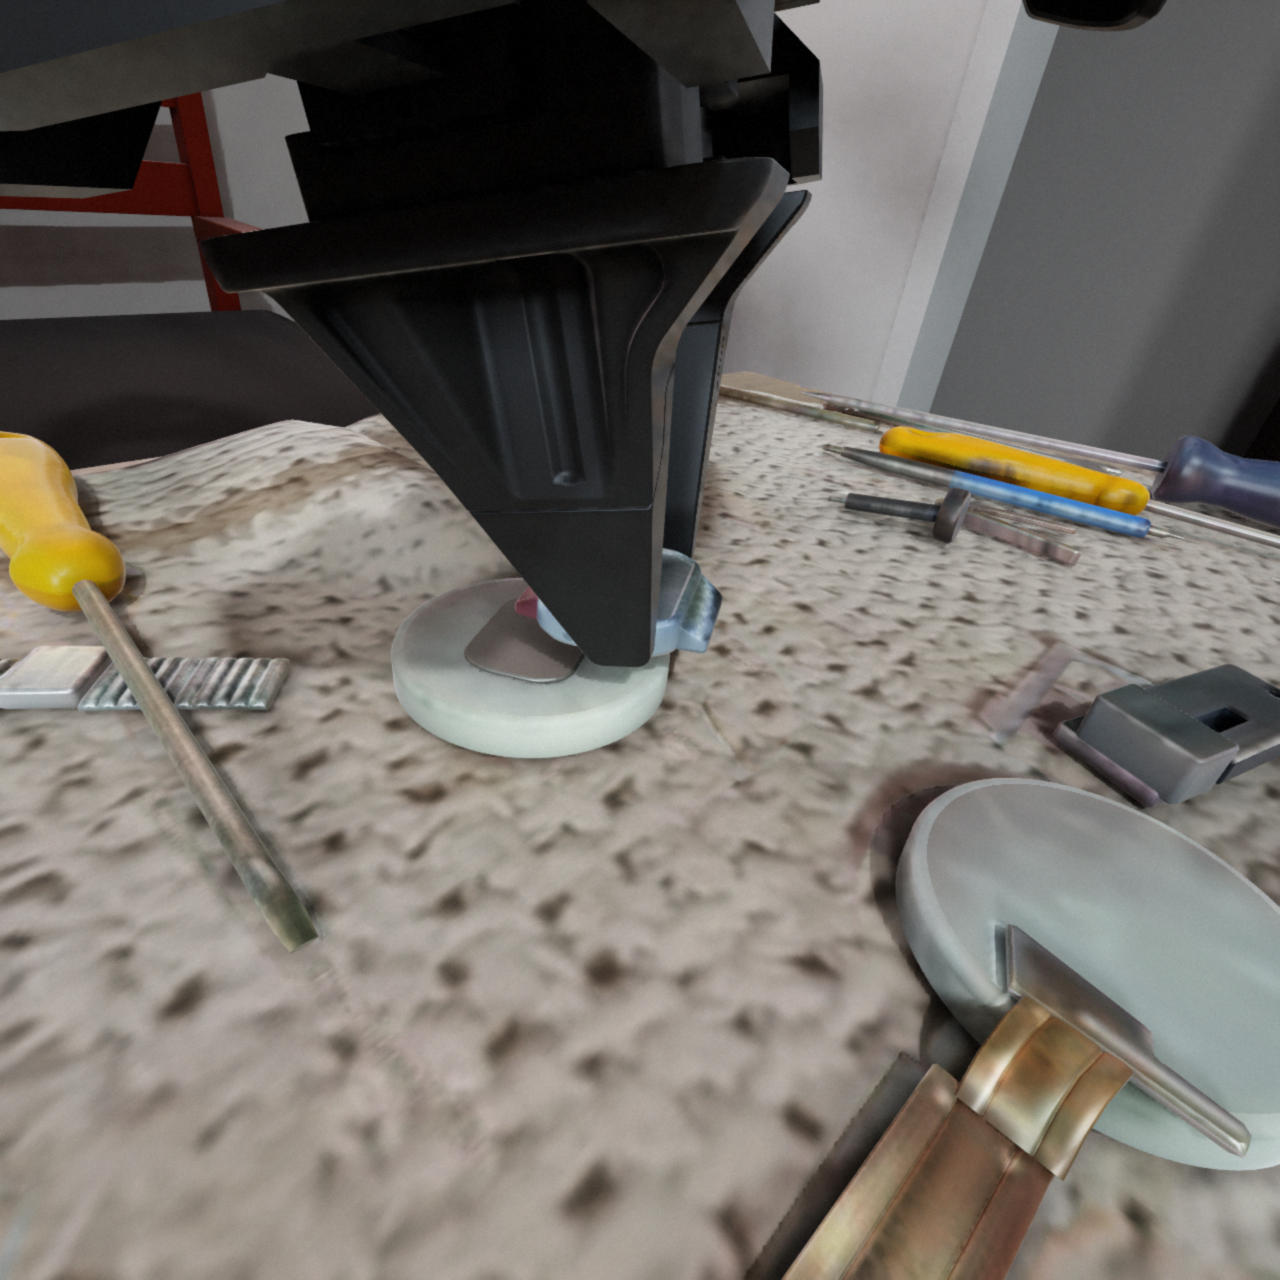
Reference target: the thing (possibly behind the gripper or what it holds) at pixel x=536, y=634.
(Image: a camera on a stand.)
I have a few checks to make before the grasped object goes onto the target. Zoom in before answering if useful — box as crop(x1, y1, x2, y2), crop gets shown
crop(320, 340, 780, 800)
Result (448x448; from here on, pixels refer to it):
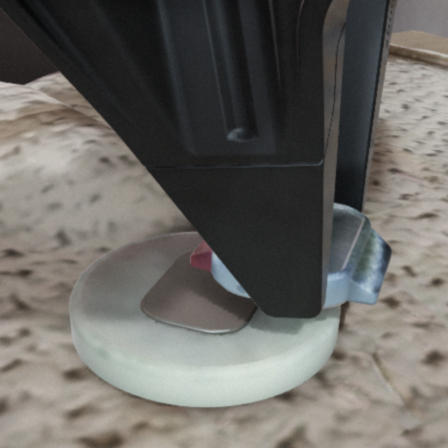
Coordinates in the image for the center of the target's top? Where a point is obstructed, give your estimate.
(211, 286)
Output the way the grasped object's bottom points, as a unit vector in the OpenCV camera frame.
[-0.09, 0.84, 0.53]
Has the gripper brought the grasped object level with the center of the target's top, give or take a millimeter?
no
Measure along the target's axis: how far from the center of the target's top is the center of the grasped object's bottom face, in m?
0.0070 m
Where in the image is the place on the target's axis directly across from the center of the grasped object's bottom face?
(212, 257)
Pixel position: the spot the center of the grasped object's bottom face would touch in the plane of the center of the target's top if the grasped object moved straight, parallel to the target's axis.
(291, 291)
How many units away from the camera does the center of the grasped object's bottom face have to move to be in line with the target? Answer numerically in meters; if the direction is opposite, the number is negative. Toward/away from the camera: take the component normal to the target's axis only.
-0.0002
